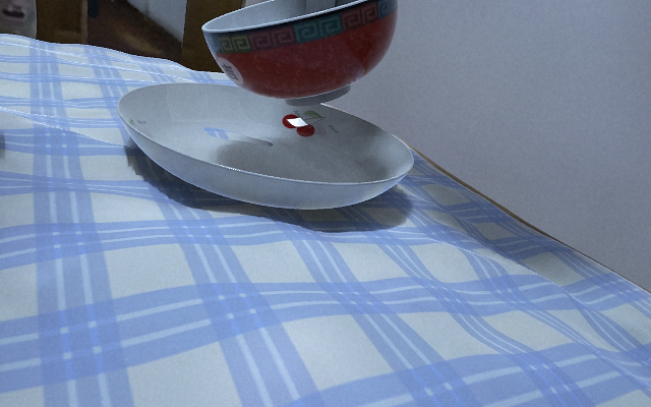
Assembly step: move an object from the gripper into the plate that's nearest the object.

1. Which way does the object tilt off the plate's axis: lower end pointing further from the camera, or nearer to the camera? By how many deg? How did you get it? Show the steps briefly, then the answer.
If it were straight, the object would be seen about 79° from end-on
It's seen about 74° from end-on
Its rear end leans 79 - 74 = 5° nearer to the camera, so its lower end points further from the camera
Answer: Further, 5°
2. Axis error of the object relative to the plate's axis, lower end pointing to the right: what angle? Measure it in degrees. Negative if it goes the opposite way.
24
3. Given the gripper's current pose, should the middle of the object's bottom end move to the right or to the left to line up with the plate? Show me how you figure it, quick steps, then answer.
Lower end at (317, 93), plate at (273, 123)
Gap along the axis ≈ 26.0 mm
Pushed straight in, it lands at (309, 132)
Its miss has a component of 37.0 px to the right
Scale that way ≈ 1.53 px/mm
Offset = 37.0 / 1.53 = 24.2 mm
Answer: Left
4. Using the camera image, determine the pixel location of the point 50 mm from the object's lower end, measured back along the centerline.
(300, 11)
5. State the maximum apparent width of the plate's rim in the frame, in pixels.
297 px
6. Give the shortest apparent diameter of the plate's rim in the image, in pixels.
82 px
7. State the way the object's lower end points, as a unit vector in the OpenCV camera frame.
[0.20, 0.86, 0.48]
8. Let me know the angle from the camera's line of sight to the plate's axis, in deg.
75°
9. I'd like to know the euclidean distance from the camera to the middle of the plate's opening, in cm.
32.5 cm
